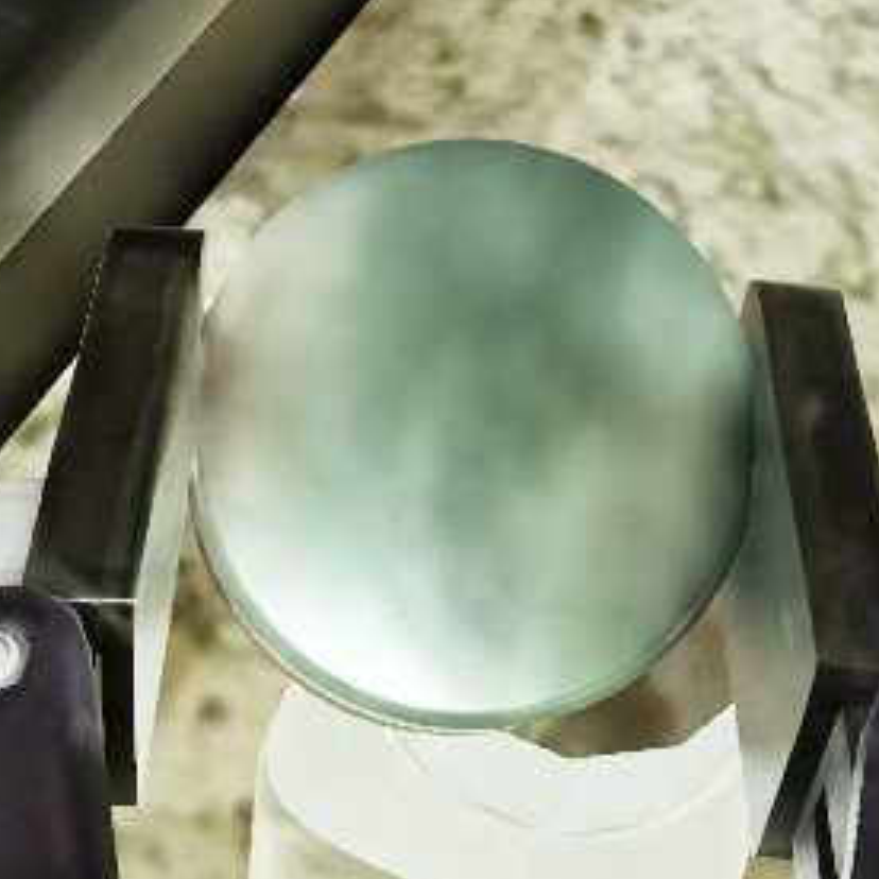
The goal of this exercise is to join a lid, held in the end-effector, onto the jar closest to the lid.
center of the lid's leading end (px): [456, 447]
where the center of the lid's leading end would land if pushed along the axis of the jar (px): [442, 548]
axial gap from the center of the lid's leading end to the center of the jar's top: 16.8 mm
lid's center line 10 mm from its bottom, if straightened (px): [466, 378]
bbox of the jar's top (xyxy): [368, 380, 798, 772]
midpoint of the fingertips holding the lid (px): [464, 338]
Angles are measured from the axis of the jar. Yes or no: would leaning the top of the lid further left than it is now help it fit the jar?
yes
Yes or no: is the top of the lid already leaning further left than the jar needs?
no
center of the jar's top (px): [582, 560]
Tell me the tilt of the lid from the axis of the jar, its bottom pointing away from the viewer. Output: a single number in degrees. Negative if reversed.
24
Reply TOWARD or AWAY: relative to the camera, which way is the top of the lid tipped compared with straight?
TOWARD
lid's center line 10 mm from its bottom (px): [465, 429]
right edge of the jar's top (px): [798, 608]
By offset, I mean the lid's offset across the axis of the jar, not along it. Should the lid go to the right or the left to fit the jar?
It should go to the right.
